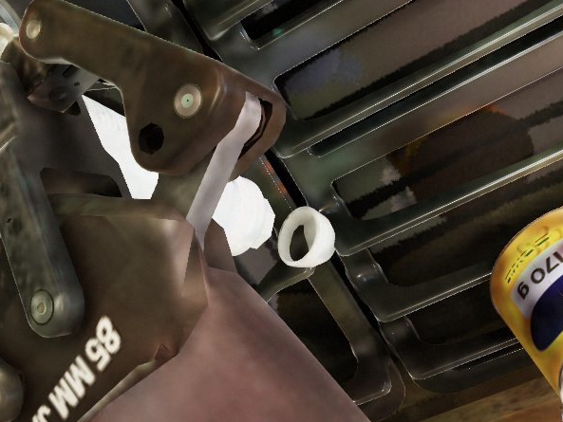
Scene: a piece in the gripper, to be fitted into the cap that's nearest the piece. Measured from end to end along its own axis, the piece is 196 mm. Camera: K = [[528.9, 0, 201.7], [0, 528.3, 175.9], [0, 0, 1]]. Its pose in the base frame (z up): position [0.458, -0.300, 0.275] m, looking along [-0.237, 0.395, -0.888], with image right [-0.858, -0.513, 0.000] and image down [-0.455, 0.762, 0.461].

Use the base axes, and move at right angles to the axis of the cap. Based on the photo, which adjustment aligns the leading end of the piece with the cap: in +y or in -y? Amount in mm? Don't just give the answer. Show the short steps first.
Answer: Move down in the image ≈ -1.5 mm, along [-0.12, 0.87, 0.47]
Move away from the camera ≈ -0.1 mm, along [0.22, 0.49, -0.85]
y: -1.5 × 0.87 + -0.1 × 0.49 = -1.4 mm
Answer: -y, 1.4 mm

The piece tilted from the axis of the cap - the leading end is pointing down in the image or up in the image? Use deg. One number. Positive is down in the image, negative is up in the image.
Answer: -2

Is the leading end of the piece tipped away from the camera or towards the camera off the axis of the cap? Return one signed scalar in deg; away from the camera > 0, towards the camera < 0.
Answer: 12

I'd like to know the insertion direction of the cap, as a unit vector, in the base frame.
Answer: [-0.97, 0.00, -0.25]

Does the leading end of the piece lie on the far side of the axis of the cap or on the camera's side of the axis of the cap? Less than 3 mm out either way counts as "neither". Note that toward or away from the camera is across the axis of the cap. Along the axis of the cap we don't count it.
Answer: neither

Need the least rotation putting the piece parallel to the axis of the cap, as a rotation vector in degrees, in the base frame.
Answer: [-1, 12, 4]

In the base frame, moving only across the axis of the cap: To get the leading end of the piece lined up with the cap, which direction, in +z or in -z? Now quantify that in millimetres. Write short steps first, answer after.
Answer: Move down in the image ≈ -1.5 mm, along [-0.12, 0.87, 0.47]
Move away from the camera ≈ -0.1 mm, along [0.22, 0.49, -0.85]
z: -1.5 × 0.47 + -0.1 × -0.85 = -0.6 mm
Answer: -z, 0.6 mm

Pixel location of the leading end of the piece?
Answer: [254, 222]

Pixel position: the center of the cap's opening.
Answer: [297, 235]

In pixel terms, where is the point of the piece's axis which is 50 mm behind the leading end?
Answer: [176, 199]

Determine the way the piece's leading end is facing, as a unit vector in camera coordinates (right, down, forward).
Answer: [0.73, 0.26, 0.63]

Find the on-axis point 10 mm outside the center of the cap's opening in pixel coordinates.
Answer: [282, 229]

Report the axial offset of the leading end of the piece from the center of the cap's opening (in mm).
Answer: 27.2 mm

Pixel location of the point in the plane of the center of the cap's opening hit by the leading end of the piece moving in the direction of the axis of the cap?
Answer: [296, 238]
